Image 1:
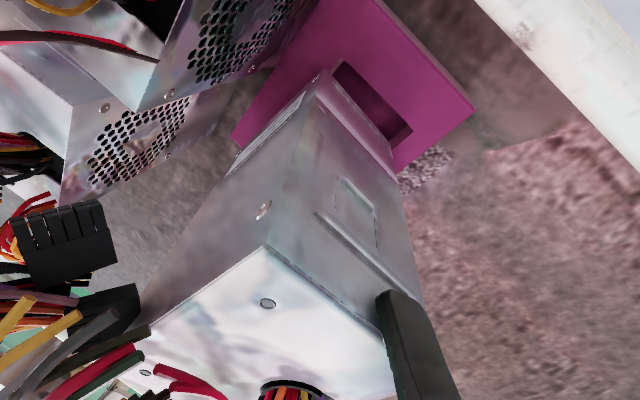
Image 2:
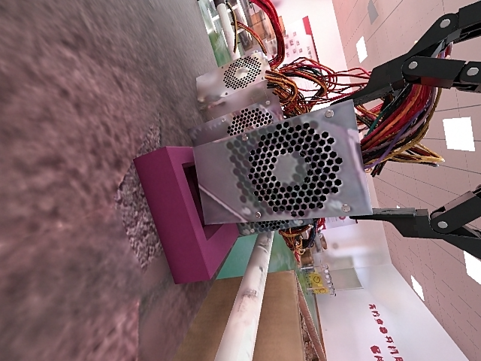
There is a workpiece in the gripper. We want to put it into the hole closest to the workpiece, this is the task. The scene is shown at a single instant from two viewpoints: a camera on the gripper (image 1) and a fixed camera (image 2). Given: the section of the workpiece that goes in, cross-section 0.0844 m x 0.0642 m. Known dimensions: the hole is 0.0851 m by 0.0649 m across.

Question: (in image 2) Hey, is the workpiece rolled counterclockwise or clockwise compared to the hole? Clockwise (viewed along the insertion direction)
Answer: clockwise
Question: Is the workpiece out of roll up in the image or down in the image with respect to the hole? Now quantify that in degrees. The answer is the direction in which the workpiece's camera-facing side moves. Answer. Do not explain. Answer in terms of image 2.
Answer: up, 7°
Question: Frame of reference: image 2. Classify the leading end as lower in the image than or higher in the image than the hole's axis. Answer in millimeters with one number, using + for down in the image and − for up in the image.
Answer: -11.3
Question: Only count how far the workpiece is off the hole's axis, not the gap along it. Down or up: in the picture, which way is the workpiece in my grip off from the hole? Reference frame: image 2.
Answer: up
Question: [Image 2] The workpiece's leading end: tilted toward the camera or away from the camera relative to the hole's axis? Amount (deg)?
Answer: away, 11°
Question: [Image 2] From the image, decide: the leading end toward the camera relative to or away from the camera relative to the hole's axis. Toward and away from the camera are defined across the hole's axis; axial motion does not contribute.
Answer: away
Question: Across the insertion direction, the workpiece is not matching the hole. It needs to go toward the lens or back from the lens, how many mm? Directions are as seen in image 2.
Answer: Toward the lens, 7.9 mm.
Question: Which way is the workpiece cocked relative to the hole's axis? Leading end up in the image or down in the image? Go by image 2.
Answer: up
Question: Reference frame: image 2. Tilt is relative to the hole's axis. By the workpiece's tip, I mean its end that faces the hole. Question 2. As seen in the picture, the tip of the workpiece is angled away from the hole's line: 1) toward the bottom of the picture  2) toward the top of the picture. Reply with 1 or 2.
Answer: 2
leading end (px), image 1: [311, 146]
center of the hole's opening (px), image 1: [334, 139]
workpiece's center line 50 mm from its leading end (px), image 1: [301, 186]
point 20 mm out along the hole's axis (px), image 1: [327, 150]
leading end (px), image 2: [215, 183]
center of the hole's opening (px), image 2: [207, 195]
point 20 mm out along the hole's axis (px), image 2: [222, 191]
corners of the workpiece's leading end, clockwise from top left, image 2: [192, 147], [224, 151], [234, 212], [204, 224]
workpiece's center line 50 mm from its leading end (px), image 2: [252, 177]
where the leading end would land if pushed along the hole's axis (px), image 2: [207, 186]
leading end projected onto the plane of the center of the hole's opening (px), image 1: [316, 141]
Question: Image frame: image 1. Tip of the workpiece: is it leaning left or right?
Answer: Left.
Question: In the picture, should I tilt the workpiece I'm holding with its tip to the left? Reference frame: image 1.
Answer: No
